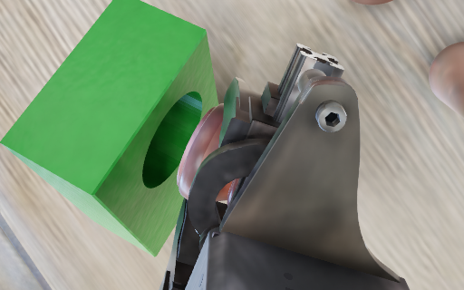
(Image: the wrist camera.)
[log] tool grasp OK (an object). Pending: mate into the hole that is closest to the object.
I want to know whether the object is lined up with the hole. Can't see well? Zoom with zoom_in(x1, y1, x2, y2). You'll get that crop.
zoom_in(70, 0, 290, 220)
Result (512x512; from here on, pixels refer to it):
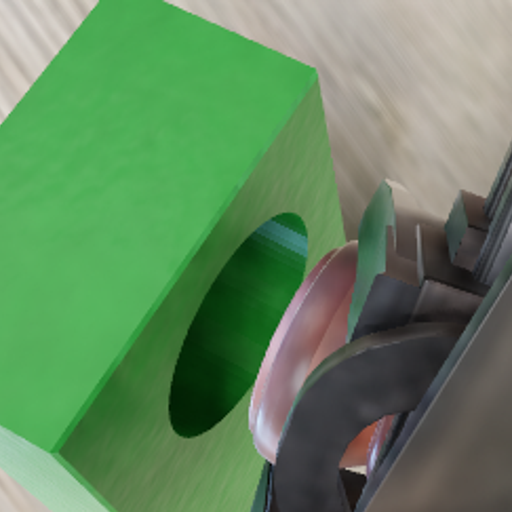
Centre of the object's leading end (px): (297, 340)
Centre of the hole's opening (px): (242, 326)
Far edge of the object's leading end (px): (316, 350)
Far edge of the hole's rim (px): (277, 343)
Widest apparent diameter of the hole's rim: 250 px
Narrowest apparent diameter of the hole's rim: 86 px
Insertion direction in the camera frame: [-0.87, -0.44, 0.24]
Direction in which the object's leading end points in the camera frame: [-0.89, -0.42, 0.16]
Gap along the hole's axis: 10.2 mm
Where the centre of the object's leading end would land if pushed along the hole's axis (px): (237, 309)
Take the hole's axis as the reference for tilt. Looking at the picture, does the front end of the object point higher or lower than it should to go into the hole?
lower
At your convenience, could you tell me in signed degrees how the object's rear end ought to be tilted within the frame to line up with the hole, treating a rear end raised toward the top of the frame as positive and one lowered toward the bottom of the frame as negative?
-2°
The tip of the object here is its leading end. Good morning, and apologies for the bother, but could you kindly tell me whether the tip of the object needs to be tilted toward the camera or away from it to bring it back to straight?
Away
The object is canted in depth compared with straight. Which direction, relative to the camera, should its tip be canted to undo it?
Away from the camera
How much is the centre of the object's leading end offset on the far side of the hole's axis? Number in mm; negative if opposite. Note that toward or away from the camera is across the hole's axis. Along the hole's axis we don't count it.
-5.1
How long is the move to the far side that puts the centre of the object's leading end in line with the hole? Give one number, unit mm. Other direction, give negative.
5.1
